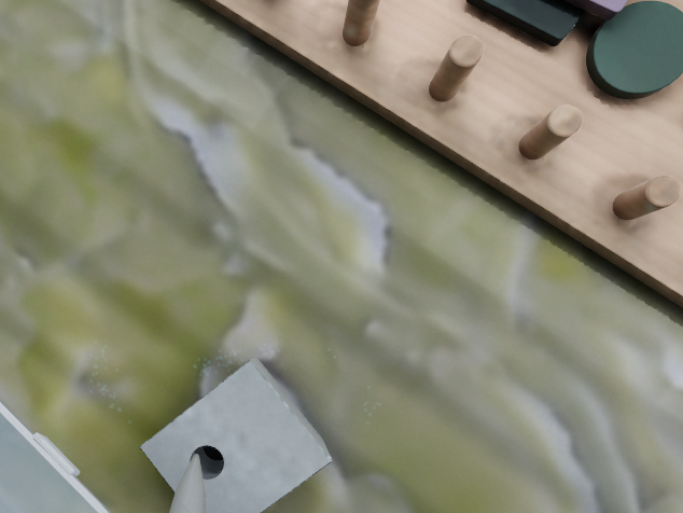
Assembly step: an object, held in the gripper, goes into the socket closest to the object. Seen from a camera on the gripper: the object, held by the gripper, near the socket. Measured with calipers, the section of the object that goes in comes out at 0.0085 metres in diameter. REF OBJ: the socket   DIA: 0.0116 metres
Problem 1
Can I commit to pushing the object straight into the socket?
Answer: Not yet. Tilt the object's back end 5° left and 7° up in the image, pivoting on its leading end. Shift the object 3 mm right and 3 mm down in the image. Then slide it straight in.
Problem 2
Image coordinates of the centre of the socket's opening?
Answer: (206, 462)
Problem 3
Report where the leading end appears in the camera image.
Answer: (196, 456)
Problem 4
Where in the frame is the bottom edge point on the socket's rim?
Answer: (206, 479)
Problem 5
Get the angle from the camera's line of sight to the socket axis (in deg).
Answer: 12
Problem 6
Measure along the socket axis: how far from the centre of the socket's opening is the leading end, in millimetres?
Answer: Hard to tell from nearly end-on: roughly 0 to 20 mm. A side view would help.
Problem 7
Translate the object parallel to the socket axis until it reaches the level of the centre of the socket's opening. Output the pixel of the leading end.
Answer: (198, 454)
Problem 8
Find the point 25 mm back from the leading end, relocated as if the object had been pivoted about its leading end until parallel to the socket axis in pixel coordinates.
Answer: (185, 470)
